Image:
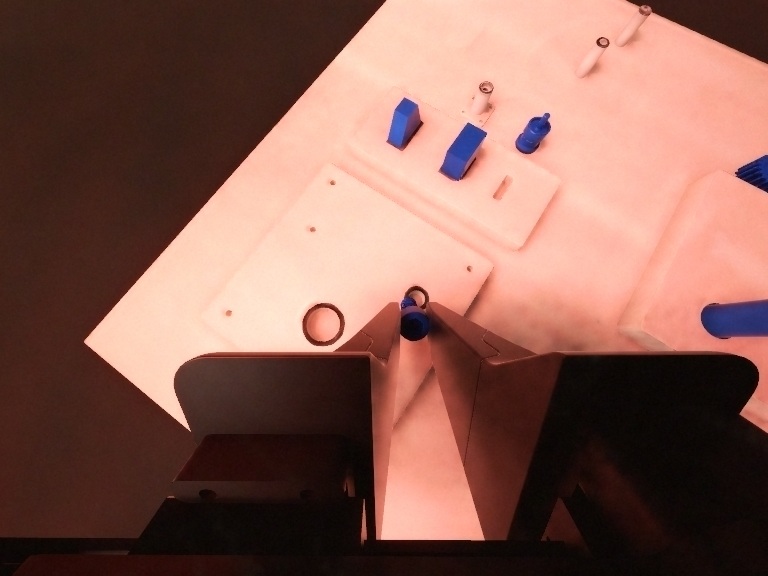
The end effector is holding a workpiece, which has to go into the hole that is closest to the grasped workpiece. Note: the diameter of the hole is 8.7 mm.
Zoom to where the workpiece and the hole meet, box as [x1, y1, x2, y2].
[360, 260, 460, 360]
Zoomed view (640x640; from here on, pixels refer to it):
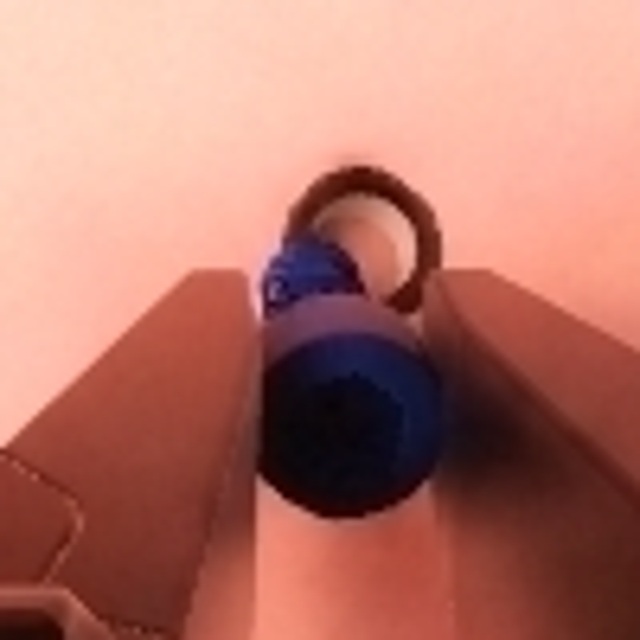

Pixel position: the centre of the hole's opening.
[362, 246]

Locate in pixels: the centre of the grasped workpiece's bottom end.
[310, 286]

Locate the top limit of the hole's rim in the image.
[361, 192]

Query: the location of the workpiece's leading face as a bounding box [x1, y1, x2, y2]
[258, 236, 362, 335]

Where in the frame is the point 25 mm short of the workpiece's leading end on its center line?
[343, 410]

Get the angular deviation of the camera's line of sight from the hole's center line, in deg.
11°

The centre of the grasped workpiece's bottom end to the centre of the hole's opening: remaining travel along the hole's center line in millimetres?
Hard to tell from nearly end-on: roughly 0 to 7 mm. A look from the side would help.

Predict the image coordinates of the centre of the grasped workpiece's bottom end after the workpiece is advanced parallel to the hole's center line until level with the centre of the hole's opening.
[305, 294]

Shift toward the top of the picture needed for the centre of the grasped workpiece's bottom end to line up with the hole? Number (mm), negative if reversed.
+3.8

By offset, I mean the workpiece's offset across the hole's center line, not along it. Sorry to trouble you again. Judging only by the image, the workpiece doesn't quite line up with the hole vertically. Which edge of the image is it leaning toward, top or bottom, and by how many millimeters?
Bottom, 3.8 mm

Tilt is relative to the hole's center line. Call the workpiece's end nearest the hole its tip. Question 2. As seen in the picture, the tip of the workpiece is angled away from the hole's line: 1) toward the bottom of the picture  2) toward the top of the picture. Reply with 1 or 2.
2

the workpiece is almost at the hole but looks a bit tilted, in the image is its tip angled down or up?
its tip is angled up.

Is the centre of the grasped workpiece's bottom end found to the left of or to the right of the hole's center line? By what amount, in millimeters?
Left, 4.6 mm

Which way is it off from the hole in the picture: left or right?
Left
